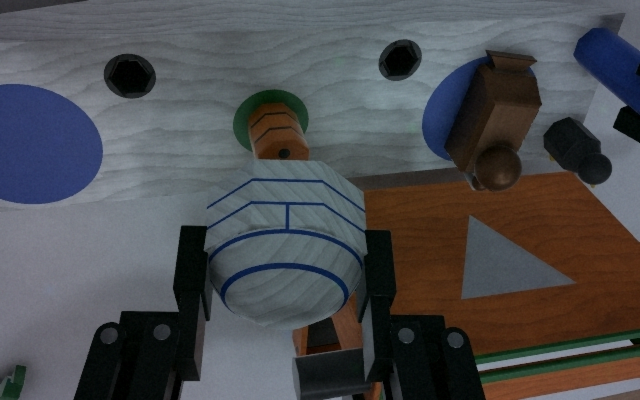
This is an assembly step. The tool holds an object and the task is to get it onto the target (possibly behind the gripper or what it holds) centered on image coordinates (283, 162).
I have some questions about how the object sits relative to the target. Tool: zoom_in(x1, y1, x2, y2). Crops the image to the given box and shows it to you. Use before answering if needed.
zoom_in(110, 20, 440, 350)
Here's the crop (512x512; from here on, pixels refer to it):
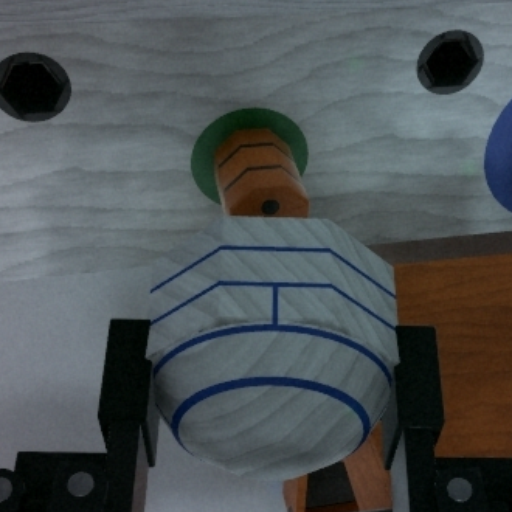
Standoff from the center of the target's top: 22.5 mm

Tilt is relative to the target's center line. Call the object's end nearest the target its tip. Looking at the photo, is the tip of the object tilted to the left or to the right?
To the right.

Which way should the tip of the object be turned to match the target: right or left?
Left
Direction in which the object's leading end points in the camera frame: [-0.02, -0.79, 0.61]
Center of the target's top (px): [269, 220]
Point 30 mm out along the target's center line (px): [303, 329]
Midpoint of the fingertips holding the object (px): [272, 352]
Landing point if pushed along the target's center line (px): [250, 213]
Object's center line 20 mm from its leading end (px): [271, 397]

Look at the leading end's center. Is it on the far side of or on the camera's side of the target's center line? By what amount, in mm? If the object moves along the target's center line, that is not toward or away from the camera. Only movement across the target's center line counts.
2.8 mm to the camera's side

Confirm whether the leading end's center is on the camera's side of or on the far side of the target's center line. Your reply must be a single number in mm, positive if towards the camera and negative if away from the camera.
2.8

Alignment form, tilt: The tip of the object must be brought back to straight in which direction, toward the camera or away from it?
The tip must be brought back 10° away from the camera.
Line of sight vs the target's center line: 38 degrees
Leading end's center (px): [273, 292]
